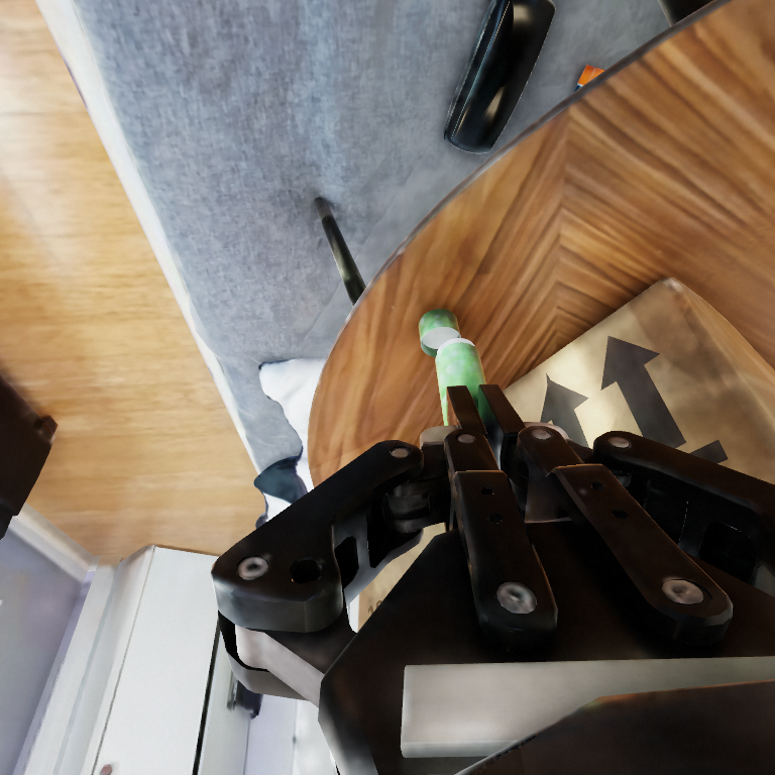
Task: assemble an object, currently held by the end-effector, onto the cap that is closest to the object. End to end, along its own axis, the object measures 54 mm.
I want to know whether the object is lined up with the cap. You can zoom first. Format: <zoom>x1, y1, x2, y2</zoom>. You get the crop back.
<zoom>390, 260, 520, 390</zoom>
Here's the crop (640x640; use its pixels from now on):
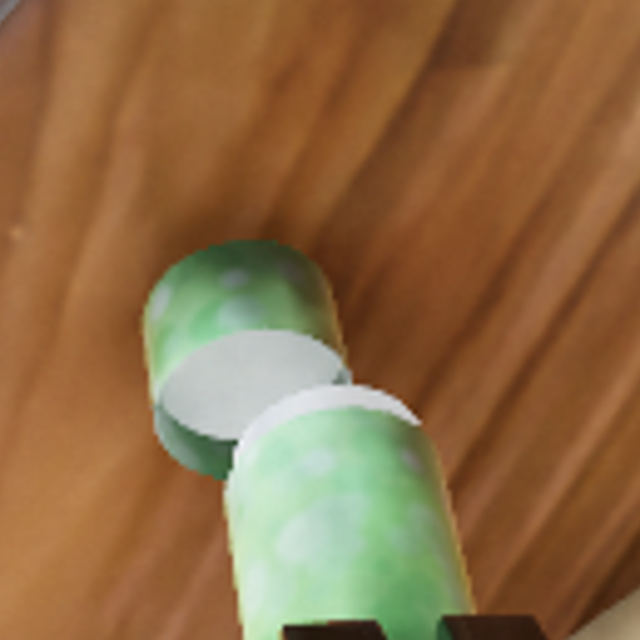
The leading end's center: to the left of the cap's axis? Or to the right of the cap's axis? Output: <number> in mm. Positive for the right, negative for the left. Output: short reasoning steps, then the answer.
Leading end at (325, 448), cap at (248, 373)
Gap along the axis ≈ 18.3 mm
Pushed straight on, it lands at (297, 308)
Its miss has a component of 60.4 px to the right
Scale that way ≈ 11.09 px/mm
Offset = 60.4 / 11.09 = 5.4 mm
So: 5.4
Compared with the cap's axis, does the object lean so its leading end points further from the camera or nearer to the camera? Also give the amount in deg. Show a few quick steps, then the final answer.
Leading end at (325, 448)
10 mm back along its center line: (342, 533)
If it were straight, that would be at (343, 532)
The difference has a component of 1.0 px further from the camera
At about 8.53 px/mm, that's 1.0 / 8.53 = 0.1 mm
Its rear end leans asin(0.1 / 10) = 1° that way, so its leading end points nearer to the camera
So: Nearer, 1°
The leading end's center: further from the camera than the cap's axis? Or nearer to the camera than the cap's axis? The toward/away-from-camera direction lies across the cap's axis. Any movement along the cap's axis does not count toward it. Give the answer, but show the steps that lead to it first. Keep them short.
Leading end at (325, 448), cap at (248, 373)
Gap along the axis ≈ 18.3 mm
Pushed straight on, it lands at (297, 308)
Its miss has a component of 53.3 px nearer to the camera
Scale that way ≈ 8.34 px/mm
Offset = 53.3 / 8.34 = 6.4 mm
So: Nearer
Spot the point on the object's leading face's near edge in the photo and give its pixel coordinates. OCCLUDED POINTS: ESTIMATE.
(313, 378)
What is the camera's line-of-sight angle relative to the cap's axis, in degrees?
42°
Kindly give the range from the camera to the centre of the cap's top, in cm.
21.7 cm
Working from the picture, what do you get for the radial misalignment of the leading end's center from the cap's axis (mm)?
8.4 mm
